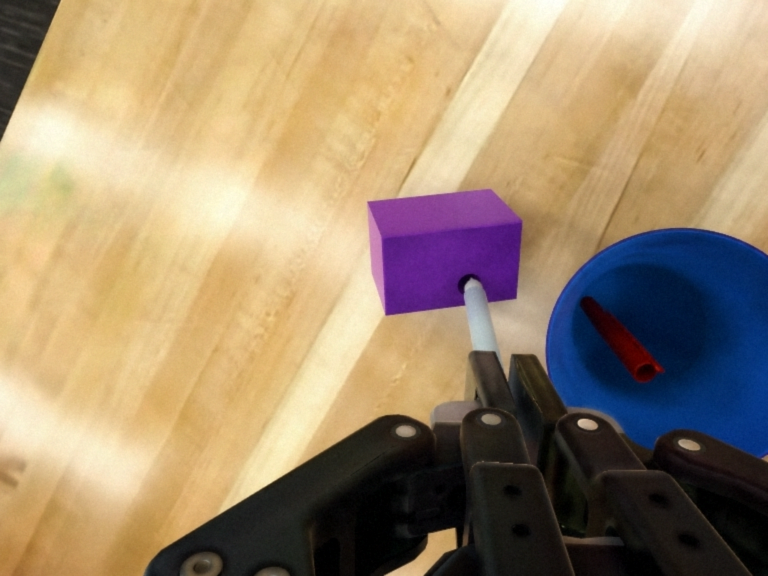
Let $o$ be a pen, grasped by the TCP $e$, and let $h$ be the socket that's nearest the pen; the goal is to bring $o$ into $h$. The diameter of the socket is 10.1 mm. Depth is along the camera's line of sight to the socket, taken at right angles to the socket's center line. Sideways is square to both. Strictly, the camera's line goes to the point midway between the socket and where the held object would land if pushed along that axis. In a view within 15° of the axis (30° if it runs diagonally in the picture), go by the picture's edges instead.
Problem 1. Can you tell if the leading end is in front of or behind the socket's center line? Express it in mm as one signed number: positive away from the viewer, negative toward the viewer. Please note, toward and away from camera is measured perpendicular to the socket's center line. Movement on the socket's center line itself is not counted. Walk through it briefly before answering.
Leading end at (471, 278), socket at (469, 284)
Gap along the axis ≈ 6.9 mm
Pushed straight in, it lands at (466, 270)
Its miss has a component of 13.9 px toward the viewer
Scale that way ≈ 2.06 px/mm
Offset = 13.9 / 2.06 = 6.7 mm
So: -6.7
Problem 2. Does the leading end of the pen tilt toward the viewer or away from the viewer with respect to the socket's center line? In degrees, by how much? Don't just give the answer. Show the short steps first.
Leading end at (471, 278)
30 mm back along its center line: (479, 318)
If it were straight, that would be at (496, 317)
The difference has a component of 7.4 px toward the viewer
At about 2.29 px/mm, that's 7.4 / 2.29 = 3.2 mm
Its back end leans asin(3.2 / 30) = 6° that way, so its leading end points away from the viewer
So: 6 deg away
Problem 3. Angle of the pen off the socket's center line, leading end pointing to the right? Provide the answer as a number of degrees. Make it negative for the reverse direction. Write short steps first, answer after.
Leading end at (471, 278)
30 mm back along its center line: (479, 318)
If it were straight, that would be at (496, 317)
The difference has a component of 14.6 px to the left
At about 2.88 px/mm, that's 14.6 / 2.88 = 5.1 mm
Its back end leans asin(5.1 / 30) = 10° that way, so its leading end points to the right
So: 10
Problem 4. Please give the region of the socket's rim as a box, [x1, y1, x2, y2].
[457, 273, 481, 295]
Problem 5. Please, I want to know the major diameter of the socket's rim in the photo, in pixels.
25
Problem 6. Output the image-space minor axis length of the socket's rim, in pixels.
20
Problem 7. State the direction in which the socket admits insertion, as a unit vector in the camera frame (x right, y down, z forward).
[-0.17, -0.48, 0.86]
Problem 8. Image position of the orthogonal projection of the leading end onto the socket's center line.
(474, 292)
